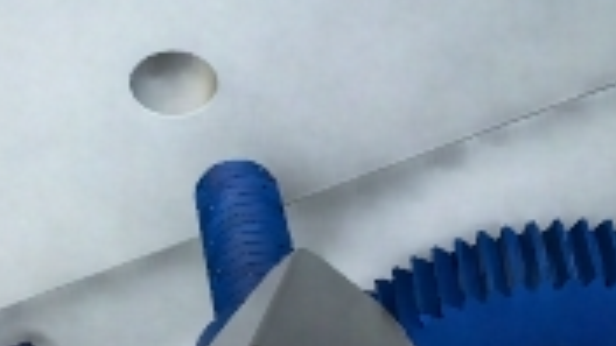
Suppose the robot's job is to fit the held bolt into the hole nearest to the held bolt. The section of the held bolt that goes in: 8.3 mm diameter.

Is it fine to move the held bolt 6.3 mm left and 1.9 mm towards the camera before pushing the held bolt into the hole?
Not yet. Swing the held bolt's tail end 6 degrees left and 6 degrees away from the camera, pivoting on its leading end. Then make that move, and push it straight in.
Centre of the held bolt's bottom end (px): (236,191)
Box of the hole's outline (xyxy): [130, 52, 216, 116]
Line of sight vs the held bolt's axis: 42 degrees
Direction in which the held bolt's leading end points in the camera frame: [-0.09, -0.64, 0.76]
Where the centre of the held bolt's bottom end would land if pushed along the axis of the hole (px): (234,98)
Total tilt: 8 degrees
